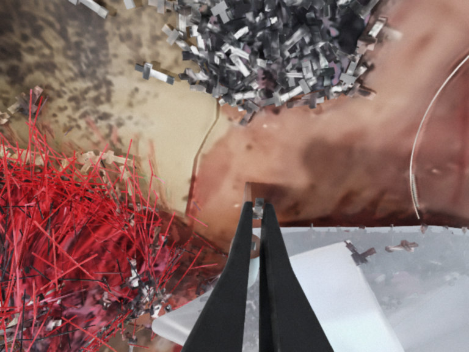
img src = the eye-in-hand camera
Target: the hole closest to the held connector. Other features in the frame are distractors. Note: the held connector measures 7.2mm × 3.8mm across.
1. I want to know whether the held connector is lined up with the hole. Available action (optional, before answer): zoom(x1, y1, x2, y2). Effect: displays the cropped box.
zoom(180, 160, 310, 290)
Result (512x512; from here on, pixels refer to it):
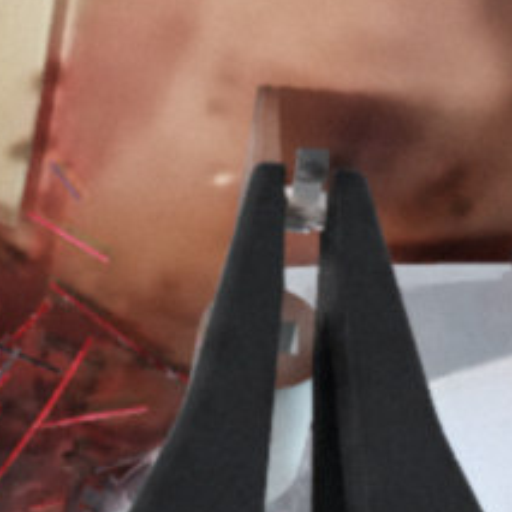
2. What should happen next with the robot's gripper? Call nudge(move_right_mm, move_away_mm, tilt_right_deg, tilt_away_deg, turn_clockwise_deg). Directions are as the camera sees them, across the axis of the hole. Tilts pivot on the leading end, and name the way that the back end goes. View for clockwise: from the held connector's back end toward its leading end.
nudge(-1.0, 0.1, 0, 24, -1)
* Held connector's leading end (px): (297, 226)
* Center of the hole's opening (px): (264, 334)
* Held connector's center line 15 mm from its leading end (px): (309, 177)
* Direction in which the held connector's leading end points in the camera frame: [-0.03, 0.49, 0.87]
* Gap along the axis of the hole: 20.9 mm
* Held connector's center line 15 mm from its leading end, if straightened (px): (318, 134)
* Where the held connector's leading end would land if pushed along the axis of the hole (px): (272, 337)
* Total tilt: 23.8 degrees
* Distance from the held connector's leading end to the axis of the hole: 1.0 mm
